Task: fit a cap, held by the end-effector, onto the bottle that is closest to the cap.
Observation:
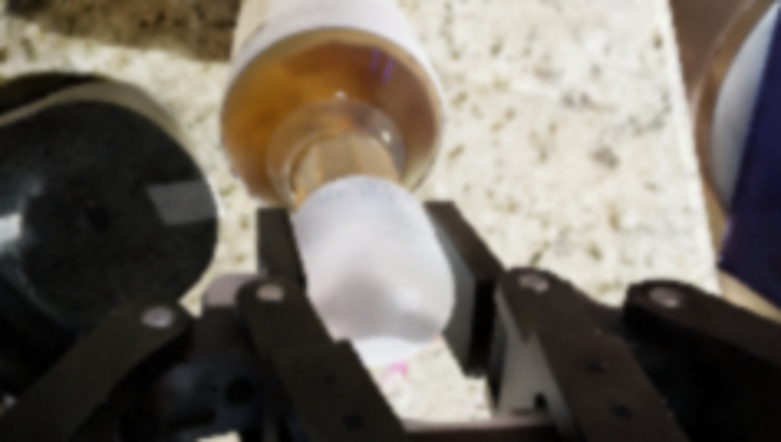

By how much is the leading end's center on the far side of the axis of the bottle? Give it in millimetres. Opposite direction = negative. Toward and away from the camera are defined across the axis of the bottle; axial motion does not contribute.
0.4
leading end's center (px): (358, 241)
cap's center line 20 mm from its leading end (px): (370, 289)
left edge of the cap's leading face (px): (288, 254)
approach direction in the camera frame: [0.05, -0.42, 0.91]
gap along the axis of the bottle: 7.4 mm
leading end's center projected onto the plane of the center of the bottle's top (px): (355, 224)
